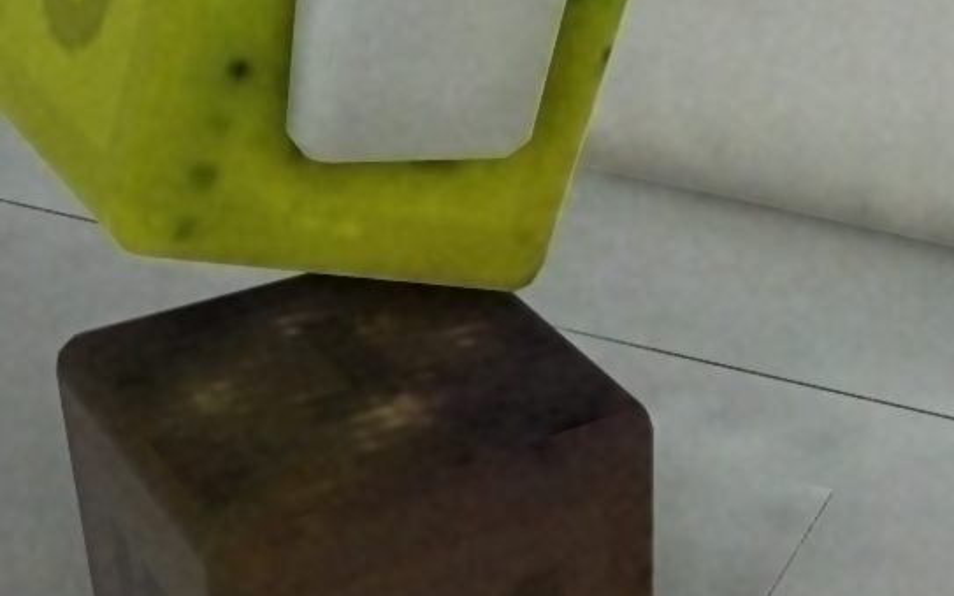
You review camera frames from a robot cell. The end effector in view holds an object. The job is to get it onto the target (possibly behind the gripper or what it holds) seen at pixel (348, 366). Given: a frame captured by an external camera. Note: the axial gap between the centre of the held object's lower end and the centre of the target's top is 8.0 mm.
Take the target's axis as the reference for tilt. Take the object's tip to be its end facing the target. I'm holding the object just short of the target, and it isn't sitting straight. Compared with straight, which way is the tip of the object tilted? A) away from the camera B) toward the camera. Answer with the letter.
B
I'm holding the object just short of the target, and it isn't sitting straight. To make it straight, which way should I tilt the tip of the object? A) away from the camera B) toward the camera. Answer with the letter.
A
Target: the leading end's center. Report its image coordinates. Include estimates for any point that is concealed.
[253, 198]
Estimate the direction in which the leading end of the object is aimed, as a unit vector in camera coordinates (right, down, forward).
[-0.33, 0.90, 0.27]
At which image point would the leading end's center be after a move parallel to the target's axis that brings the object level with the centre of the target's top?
[262, 282]
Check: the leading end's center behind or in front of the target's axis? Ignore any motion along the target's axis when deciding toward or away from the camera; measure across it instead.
behind
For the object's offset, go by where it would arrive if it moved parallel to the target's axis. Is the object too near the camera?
No
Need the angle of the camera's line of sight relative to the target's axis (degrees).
59
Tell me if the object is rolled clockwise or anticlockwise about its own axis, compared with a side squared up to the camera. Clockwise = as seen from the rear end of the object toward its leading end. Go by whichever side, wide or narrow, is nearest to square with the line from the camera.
anticlockwise
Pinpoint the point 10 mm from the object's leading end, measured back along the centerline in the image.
[284, 84]
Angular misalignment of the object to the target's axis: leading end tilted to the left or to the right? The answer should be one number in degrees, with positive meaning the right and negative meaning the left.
-19
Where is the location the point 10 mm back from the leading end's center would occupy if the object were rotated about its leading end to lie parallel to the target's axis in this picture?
[240, 86]
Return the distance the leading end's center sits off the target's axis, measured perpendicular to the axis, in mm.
16.4
